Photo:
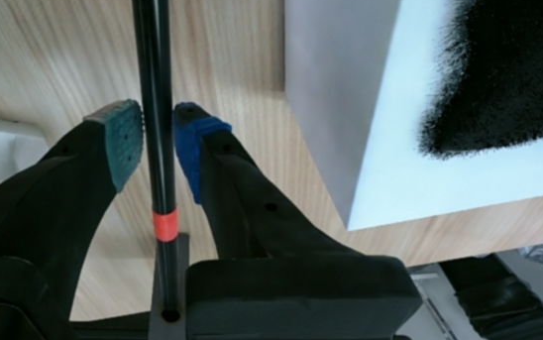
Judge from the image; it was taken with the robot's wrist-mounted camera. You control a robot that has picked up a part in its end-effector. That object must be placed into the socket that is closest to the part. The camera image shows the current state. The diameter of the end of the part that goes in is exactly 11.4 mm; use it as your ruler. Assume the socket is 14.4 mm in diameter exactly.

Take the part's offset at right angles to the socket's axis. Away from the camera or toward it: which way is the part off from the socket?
away

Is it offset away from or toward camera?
Away

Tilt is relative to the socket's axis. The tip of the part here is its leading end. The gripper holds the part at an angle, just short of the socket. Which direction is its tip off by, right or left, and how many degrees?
Right, 5 degrees

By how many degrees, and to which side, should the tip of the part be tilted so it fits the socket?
5° to the left

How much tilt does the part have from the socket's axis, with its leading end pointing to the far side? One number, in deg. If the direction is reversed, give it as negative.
-2

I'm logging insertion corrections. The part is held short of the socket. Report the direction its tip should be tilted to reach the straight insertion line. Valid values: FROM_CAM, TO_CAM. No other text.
FROM_CAM

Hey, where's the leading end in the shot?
(171, 302)

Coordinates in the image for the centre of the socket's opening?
(171, 310)

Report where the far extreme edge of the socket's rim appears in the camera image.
(172, 298)

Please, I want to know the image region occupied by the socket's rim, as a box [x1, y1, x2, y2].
[160, 297, 182, 322]

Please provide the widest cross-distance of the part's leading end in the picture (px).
19

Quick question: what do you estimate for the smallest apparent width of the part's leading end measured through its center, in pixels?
17

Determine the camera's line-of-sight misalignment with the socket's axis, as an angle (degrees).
20

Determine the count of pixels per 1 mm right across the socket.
1.5

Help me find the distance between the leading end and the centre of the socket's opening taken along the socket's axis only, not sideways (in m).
0.002

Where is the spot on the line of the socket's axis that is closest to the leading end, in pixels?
(171, 308)

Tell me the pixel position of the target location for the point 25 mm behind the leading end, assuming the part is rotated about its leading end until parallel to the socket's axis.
(173, 284)

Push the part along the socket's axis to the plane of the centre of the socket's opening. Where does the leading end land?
(170, 303)

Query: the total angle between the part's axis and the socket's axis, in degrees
5
